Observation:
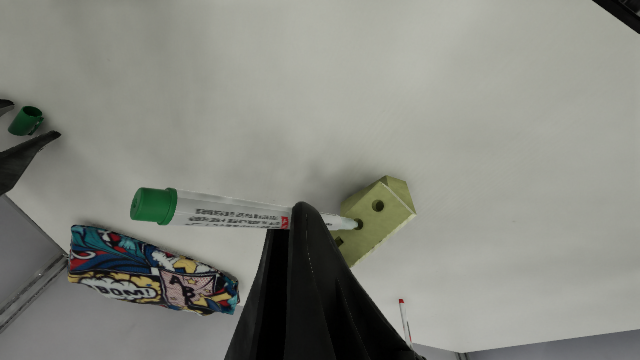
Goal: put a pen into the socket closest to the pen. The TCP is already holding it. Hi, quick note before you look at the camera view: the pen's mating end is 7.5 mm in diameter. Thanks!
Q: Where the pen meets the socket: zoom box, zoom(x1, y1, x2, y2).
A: zoom(310, 170, 410, 270)
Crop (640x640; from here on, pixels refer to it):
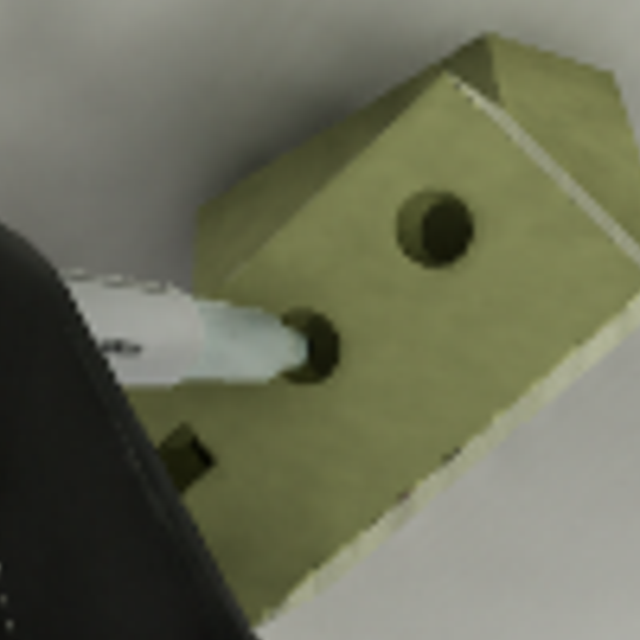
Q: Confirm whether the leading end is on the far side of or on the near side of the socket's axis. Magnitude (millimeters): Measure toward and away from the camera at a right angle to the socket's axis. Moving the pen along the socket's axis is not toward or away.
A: 0.4 mm to the near side
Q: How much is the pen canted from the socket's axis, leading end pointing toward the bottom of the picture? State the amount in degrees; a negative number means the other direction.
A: +4.3
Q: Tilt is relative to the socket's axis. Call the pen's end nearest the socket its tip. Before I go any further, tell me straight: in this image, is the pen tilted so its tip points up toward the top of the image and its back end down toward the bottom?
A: No
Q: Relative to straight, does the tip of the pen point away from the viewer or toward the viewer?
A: toward
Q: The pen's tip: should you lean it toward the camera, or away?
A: away
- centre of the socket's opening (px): (303, 346)
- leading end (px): (305, 349)
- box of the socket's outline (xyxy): [268, 308, 340, 385]
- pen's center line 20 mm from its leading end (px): (225, 341)
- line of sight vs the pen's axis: 25.6°
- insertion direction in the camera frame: [0.49, 0.16, 0.85]
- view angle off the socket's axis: 19.4°
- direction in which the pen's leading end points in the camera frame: [0.59, 0.22, 0.78]
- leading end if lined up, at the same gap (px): (302, 347)
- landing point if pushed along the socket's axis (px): (307, 349)
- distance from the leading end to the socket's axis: 0.6 mm
